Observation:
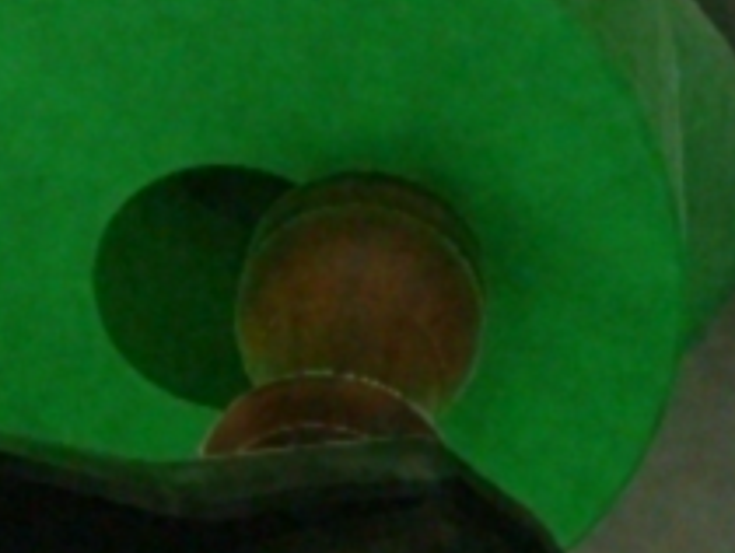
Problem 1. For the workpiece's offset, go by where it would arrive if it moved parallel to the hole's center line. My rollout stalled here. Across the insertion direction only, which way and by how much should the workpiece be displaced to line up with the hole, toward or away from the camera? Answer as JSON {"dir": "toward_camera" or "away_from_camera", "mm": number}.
{"dir": "away_from_camera", "mm": 5}
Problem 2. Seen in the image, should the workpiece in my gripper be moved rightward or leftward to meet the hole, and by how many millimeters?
Leftward, 10 mm
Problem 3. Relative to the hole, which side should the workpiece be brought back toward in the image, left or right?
Left
